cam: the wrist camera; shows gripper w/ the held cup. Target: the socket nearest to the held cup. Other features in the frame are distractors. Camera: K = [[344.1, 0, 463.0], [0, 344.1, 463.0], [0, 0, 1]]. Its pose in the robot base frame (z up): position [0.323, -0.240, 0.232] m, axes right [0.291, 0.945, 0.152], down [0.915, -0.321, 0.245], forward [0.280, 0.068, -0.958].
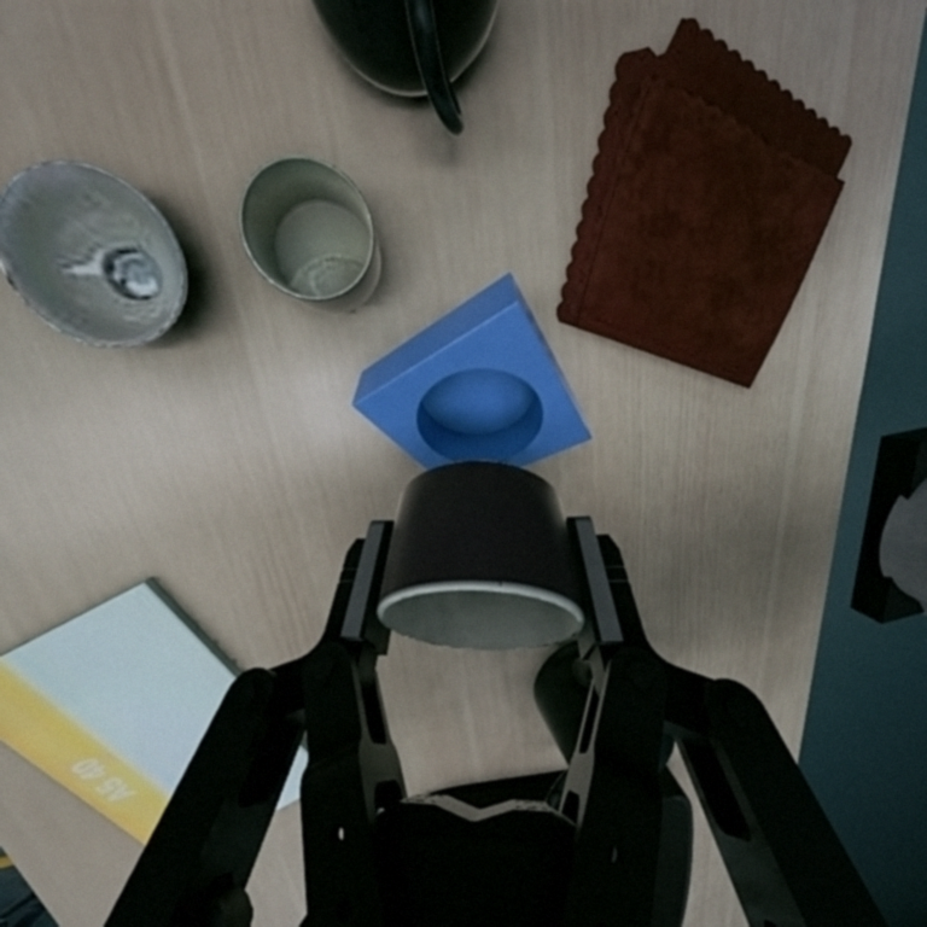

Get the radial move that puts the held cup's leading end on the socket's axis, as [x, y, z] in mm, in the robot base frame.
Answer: [8.1, 1.2, -4.7]

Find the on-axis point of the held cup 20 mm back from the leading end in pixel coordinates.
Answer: (478, 559)

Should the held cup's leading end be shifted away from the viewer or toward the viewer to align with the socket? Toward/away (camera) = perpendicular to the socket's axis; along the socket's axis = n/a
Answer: Away

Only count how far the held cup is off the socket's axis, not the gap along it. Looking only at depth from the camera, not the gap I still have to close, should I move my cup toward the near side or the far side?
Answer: Toward the far side.

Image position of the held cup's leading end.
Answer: (479, 507)

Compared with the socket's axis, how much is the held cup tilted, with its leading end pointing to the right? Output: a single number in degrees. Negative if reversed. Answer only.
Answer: 3.4

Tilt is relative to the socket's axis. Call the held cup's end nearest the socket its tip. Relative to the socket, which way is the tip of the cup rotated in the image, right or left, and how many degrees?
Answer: Right, 3.4 degrees

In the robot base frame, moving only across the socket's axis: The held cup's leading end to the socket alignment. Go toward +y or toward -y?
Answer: +y

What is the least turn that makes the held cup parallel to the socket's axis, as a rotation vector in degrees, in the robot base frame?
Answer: [-3, 0, 2]

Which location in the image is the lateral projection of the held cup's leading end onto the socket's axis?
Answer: (485, 520)

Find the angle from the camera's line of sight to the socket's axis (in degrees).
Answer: 42.4

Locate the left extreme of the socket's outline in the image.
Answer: (417, 426)

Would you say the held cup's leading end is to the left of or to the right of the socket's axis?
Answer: Left

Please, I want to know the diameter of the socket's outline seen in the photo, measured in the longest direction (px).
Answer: 127

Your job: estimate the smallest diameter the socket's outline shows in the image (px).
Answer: 95

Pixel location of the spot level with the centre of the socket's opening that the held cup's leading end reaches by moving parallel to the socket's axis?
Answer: (474, 408)

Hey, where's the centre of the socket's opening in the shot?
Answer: (479, 422)
